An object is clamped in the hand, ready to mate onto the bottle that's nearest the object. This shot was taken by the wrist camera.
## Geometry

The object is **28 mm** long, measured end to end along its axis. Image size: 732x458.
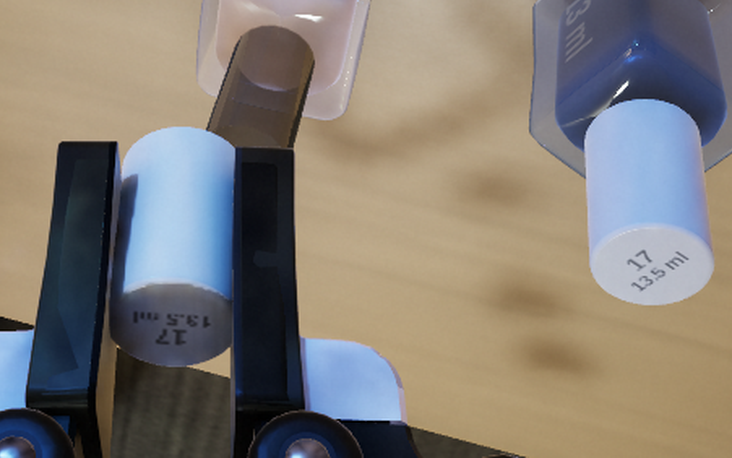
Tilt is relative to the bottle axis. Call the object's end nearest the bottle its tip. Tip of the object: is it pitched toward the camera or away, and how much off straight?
Away, 2.9°
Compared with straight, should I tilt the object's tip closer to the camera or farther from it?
Closer to the camera.
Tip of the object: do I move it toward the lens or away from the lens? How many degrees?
Toward the lens, 2.9°
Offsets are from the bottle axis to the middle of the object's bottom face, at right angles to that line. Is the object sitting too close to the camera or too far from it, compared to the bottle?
Too close
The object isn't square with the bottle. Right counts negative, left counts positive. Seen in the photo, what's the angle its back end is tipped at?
-10.3°
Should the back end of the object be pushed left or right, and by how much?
Left, 10.3°
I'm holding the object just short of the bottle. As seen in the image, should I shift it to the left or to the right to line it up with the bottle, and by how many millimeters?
To the right, 7.4 mm
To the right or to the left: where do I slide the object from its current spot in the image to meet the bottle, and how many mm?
To the right, 7.4 mm
